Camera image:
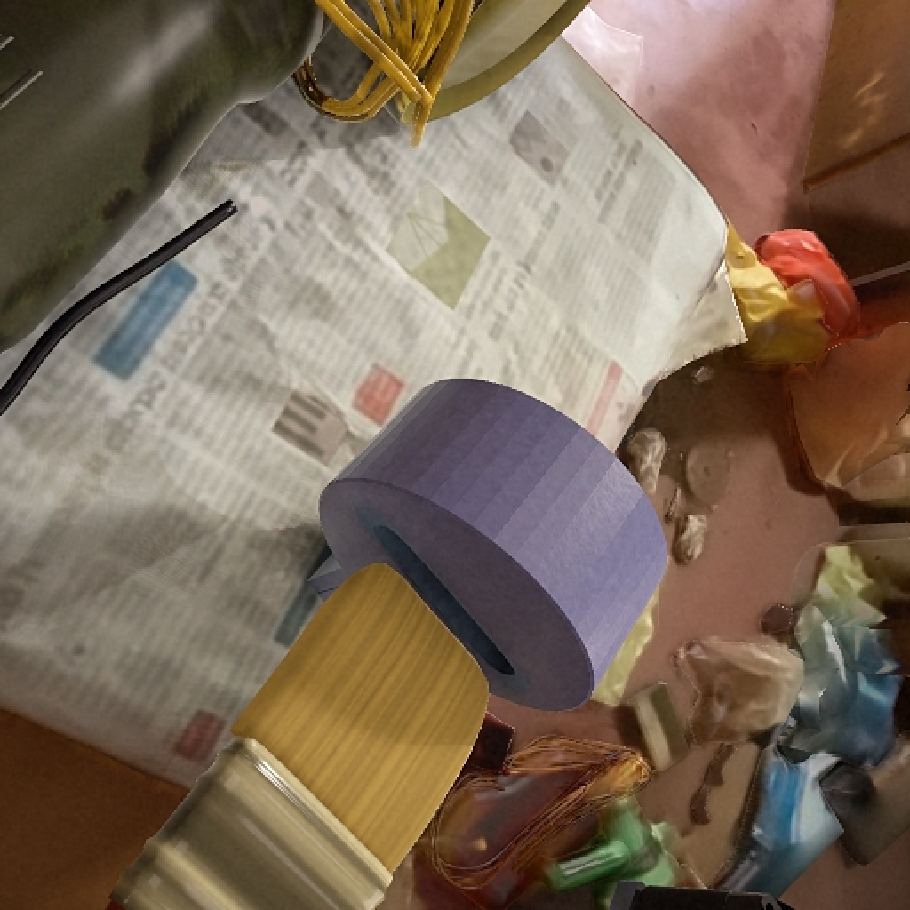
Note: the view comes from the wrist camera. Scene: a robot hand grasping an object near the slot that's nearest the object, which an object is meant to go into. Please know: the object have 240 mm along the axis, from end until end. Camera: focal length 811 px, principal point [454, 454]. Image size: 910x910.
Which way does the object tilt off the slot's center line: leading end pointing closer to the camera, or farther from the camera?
farther

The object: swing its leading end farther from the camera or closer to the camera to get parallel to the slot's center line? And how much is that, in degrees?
closer, 7°

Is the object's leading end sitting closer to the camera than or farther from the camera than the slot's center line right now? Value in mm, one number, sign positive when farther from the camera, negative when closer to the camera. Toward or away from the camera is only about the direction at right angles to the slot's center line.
+5.1

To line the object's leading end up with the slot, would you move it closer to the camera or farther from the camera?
closer

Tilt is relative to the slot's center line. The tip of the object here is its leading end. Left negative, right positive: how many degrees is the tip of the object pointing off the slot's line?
-2°

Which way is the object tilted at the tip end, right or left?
Left

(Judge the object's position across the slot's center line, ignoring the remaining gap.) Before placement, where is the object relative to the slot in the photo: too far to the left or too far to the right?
It's too far to the right.

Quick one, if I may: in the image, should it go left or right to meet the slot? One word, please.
left

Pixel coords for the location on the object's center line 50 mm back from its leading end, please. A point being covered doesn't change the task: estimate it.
[336, 769]

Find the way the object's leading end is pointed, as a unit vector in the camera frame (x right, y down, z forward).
[0.50, -0.62, 0.61]

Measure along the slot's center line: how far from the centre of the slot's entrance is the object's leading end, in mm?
3.2 mm
